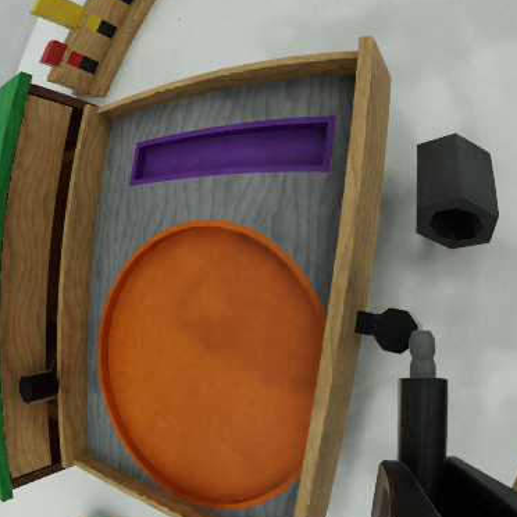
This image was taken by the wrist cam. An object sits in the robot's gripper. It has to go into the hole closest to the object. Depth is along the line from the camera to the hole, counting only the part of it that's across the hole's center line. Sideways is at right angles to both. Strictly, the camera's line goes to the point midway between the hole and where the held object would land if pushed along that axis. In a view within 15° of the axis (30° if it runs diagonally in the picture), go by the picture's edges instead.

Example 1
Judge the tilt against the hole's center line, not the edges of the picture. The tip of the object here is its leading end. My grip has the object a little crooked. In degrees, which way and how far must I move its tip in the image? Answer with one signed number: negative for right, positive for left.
-6°
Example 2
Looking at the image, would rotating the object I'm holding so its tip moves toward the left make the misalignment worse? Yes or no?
Yes
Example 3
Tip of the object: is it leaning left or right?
Left.
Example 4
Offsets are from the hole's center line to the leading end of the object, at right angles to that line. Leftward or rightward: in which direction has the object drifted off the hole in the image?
Leftward
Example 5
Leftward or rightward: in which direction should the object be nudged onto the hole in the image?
Rightward
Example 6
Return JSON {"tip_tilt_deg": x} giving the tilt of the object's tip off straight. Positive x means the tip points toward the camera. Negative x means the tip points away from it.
{"tip_tilt_deg": 13}
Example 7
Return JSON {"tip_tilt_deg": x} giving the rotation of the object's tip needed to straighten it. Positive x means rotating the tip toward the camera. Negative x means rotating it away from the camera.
{"tip_tilt_deg": -13}
